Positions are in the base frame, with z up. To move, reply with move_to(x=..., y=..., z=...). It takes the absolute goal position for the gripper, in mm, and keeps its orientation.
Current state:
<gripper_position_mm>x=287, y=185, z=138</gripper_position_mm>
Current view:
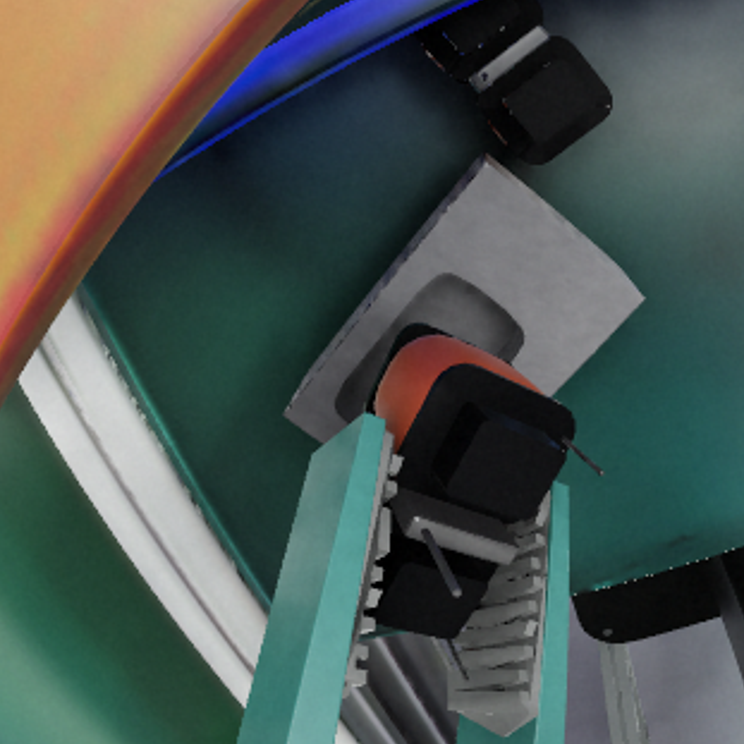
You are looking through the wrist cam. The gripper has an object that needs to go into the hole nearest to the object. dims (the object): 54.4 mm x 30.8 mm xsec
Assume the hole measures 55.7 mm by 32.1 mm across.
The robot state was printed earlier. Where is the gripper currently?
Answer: x=287, y=185, z=138
